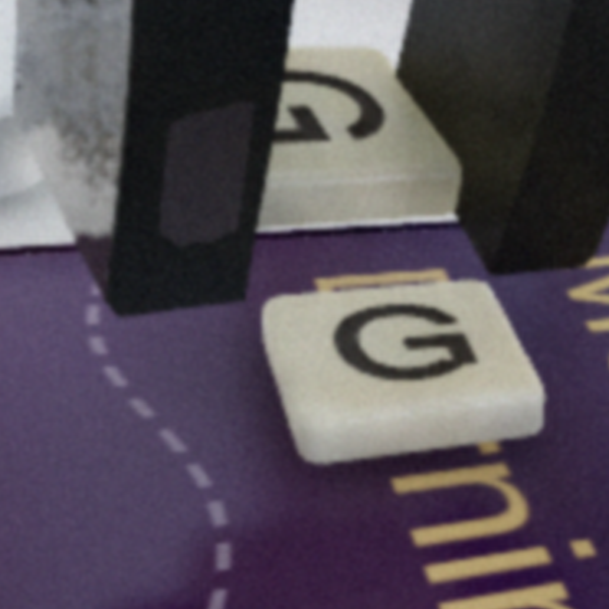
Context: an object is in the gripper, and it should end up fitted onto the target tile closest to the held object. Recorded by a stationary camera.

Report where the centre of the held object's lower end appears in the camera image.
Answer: (298,154)
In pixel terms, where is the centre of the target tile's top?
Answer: (402,341)
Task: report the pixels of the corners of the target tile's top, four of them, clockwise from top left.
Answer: (257,292), (488,273), (552,392), (299,423)
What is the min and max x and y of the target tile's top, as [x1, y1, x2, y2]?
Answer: [257, 273, 552, 423]
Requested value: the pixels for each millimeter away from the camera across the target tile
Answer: 6.5
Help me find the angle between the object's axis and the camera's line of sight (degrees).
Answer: 59
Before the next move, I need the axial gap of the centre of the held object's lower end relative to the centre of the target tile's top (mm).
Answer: 15.2
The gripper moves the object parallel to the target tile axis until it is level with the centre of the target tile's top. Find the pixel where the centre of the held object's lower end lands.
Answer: (305,321)
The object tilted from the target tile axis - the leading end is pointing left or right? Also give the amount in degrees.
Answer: 6° left
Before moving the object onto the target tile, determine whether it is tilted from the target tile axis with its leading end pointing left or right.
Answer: left
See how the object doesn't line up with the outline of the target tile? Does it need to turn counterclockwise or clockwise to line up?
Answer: clockwise
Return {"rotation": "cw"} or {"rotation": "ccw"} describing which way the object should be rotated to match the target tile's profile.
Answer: {"rotation": "cw"}
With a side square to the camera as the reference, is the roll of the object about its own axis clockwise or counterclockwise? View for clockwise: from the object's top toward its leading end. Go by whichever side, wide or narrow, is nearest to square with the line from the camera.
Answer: counterclockwise
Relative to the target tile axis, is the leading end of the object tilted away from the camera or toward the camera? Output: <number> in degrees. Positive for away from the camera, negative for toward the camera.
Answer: 5
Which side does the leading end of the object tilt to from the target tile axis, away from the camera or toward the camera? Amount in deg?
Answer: 5° away
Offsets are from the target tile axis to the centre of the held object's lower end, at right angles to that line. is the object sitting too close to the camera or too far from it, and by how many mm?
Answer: too far from the camera, 3.1 mm
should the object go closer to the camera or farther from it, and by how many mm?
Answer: closer to the camera, 3.1 mm
